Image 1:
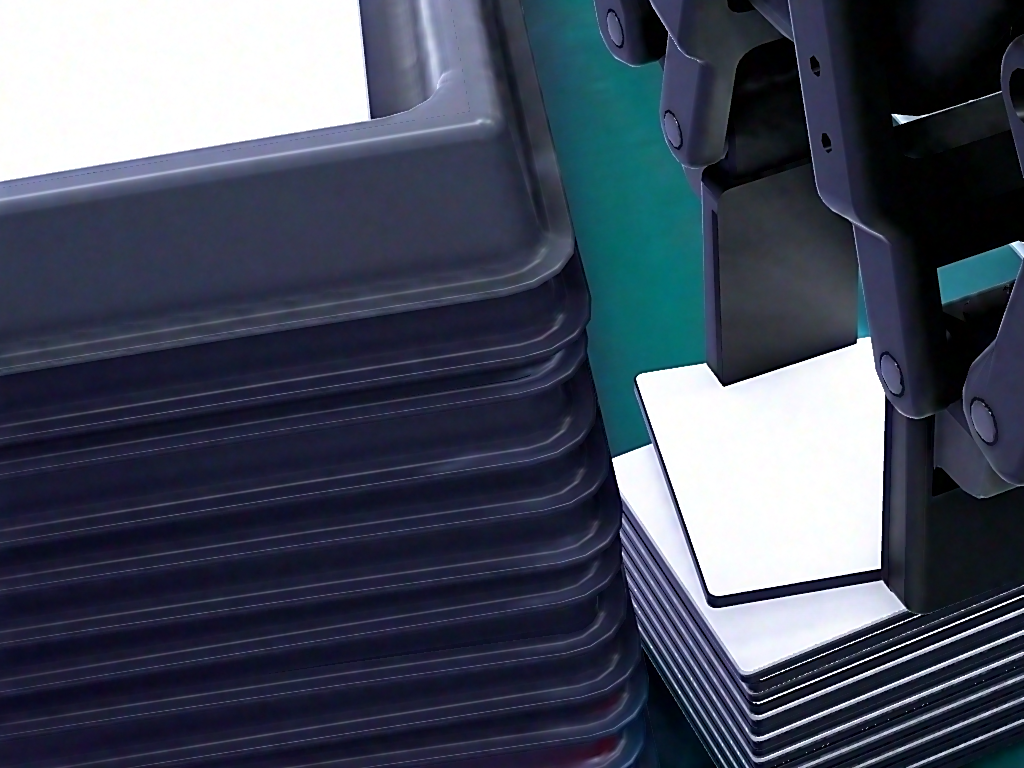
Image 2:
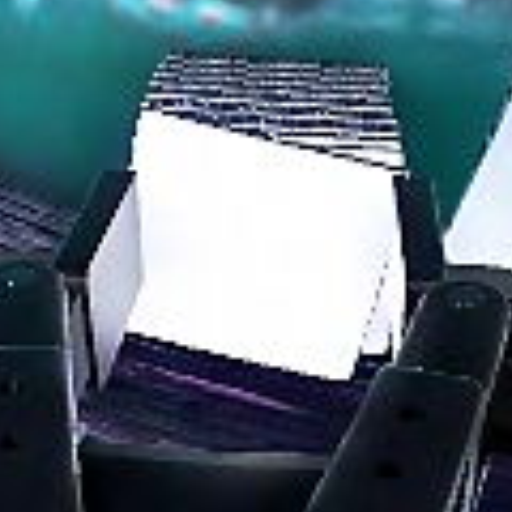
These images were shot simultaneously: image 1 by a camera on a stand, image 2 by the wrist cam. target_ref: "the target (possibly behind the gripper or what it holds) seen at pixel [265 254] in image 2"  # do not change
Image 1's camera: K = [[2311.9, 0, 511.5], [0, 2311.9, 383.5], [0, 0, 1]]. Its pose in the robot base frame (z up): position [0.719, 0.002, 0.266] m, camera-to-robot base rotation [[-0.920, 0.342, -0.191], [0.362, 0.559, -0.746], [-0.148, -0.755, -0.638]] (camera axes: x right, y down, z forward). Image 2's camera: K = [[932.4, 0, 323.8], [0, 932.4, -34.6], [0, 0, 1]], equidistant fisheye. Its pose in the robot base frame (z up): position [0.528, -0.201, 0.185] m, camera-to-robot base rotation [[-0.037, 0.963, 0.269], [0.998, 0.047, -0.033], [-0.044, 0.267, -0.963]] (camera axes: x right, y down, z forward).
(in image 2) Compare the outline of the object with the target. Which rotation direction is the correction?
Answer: Counterclockwise

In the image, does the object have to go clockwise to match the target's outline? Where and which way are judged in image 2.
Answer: No.

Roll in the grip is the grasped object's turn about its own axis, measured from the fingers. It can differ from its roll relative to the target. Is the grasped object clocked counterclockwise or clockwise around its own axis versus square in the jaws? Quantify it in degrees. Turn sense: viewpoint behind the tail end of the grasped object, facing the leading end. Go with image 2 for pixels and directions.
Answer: clockwise, 12.9°

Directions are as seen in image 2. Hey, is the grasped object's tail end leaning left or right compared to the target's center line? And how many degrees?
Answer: right, 0.3°

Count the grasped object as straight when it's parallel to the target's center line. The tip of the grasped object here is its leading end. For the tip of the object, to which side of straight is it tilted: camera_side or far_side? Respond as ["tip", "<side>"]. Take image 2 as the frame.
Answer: ["tip", "far_side"]

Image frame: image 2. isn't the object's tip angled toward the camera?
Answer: no

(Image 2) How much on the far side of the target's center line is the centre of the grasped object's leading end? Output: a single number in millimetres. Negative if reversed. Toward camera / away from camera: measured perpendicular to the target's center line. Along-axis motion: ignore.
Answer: -3.1

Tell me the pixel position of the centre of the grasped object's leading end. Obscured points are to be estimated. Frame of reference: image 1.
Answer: (826,466)

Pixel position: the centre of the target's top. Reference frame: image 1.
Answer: (813,505)

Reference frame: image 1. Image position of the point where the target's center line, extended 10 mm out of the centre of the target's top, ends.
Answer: (808,452)

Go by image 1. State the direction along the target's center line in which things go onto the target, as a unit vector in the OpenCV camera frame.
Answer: [0.15, 0.76, 0.64]

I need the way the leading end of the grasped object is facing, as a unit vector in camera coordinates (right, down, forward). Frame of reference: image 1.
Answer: [0.06, 0.77, 0.63]

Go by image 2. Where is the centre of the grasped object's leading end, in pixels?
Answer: (251,250)

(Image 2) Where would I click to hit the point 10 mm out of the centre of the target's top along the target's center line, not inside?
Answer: (259,284)

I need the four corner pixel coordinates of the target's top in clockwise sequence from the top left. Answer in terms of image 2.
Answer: (131,135), (405,151), (387,355), (143,338)

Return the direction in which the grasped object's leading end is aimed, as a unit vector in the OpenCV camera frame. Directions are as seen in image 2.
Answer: [0.02, -0.19, 0.98]

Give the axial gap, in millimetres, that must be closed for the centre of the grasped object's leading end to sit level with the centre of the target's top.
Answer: 4.3 mm

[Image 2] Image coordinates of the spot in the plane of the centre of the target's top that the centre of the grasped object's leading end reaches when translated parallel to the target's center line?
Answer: (254,237)

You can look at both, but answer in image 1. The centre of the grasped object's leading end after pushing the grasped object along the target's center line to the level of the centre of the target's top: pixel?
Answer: (828,488)
